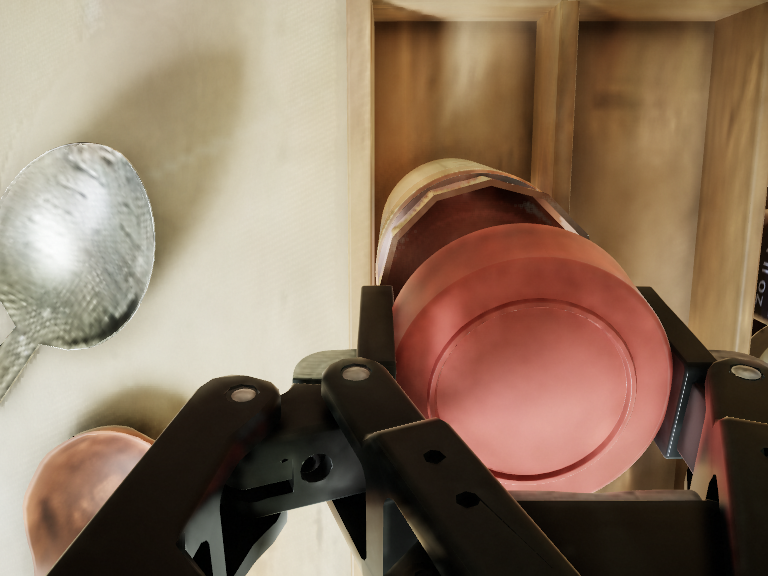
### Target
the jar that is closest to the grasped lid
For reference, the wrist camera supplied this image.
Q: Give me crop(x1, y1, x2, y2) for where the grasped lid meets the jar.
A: crop(308, 30, 768, 490)
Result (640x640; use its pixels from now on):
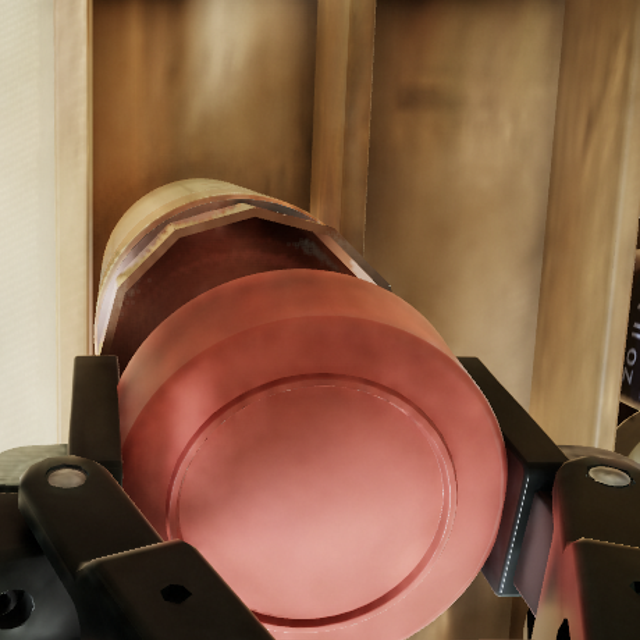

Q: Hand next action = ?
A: Swing the grasped lid's back end 10° up in the image, pivoting on its leading end. Move the grasped lid 4.3 mm left and 10.9 mm up in the image. Then push it straight on.

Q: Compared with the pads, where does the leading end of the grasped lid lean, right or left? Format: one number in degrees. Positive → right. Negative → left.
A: 1
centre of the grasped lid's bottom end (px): (286, 443)
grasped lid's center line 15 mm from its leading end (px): (305, 490)

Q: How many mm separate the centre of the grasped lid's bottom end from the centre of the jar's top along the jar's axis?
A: Unclear when looking along the axis: probably 5 to 23 mm. A side view would help.
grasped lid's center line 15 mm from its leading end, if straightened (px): (304, 473)
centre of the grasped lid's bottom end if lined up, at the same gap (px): (260, 375)
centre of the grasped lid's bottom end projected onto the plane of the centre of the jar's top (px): (277, 428)
